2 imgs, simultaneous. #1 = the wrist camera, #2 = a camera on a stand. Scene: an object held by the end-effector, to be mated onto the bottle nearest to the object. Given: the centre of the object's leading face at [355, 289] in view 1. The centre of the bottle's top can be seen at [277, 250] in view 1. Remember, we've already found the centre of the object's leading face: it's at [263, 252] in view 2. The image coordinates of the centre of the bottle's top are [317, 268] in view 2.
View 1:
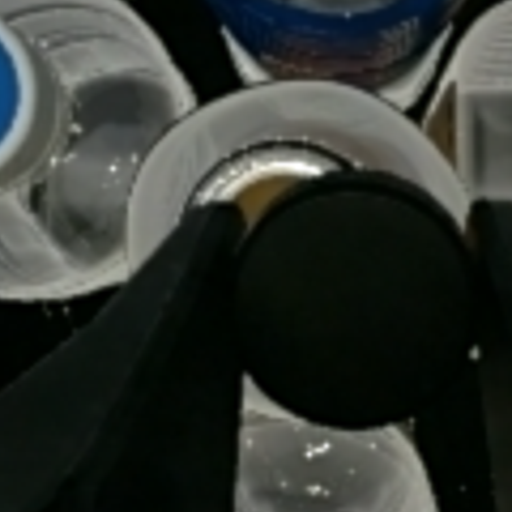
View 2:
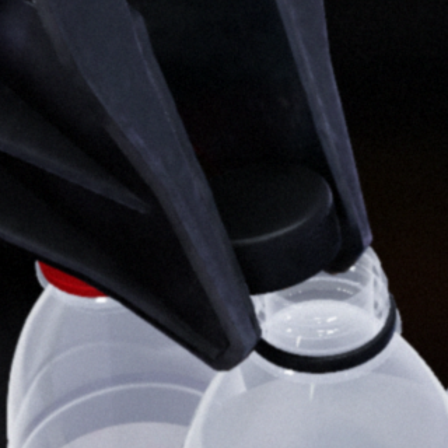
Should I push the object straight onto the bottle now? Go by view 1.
No. Tilt the object's rear end 11.1° toward the top of the picture, pivoting on its leading end. Shift the object 1.02 cm to the left and 0.48 cm toward the top of the picture. Then guide it straight on.
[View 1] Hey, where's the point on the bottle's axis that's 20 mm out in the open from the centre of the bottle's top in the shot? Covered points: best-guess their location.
[263, 250]
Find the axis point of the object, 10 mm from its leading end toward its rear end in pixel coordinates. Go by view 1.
[352, 309]
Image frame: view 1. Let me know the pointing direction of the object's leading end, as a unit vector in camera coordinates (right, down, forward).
[0.02, -0.26, 0.96]
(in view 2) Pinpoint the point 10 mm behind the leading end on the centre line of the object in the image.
[253, 207]
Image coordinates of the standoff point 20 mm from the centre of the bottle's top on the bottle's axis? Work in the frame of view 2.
[313, 187]
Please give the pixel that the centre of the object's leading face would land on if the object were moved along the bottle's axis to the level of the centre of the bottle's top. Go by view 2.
[266, 287]
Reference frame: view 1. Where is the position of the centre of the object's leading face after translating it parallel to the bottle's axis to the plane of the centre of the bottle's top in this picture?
[355, 286]
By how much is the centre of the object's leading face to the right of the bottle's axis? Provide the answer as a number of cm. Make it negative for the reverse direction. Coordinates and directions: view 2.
-1.02
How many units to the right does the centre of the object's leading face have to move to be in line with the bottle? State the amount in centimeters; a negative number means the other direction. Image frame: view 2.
1.02
